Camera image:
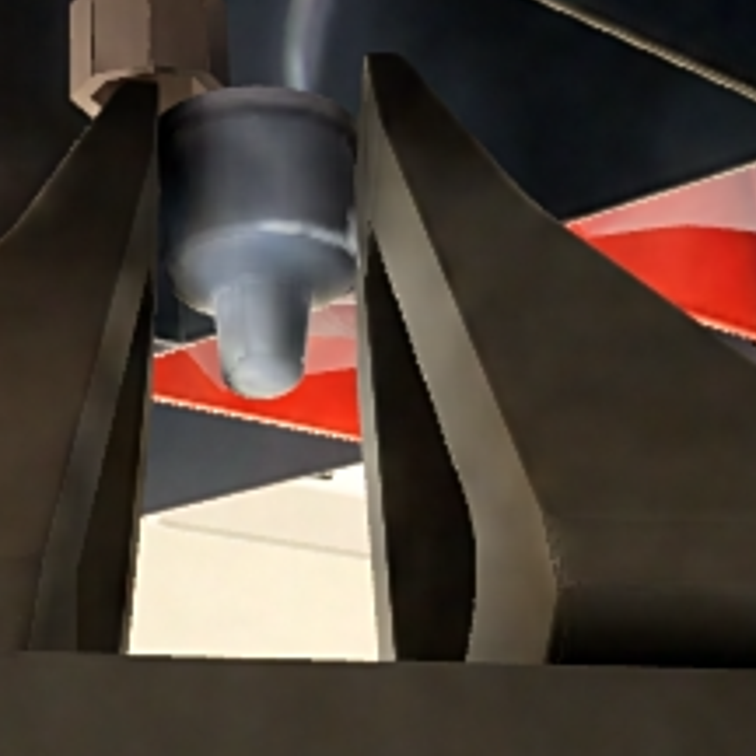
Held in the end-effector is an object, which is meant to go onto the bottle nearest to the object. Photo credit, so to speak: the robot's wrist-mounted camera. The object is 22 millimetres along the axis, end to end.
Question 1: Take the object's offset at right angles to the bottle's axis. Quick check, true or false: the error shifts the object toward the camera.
False

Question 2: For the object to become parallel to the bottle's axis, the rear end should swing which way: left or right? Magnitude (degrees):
Right, 1°

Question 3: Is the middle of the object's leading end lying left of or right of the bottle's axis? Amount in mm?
Right, 8 mm

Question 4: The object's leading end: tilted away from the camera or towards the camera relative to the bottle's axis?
Away

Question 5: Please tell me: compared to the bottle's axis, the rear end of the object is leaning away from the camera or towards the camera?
Towards
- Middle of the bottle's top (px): [151, 96]
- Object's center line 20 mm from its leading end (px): [261, 363]
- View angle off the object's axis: 60°
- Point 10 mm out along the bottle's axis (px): [154, 212]
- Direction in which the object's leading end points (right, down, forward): [-0.01, -0.86, 0.50]
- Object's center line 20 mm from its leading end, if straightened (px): [265, 376]
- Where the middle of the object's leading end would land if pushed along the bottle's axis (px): [252, 99]
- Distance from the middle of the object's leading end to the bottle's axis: 8 mm
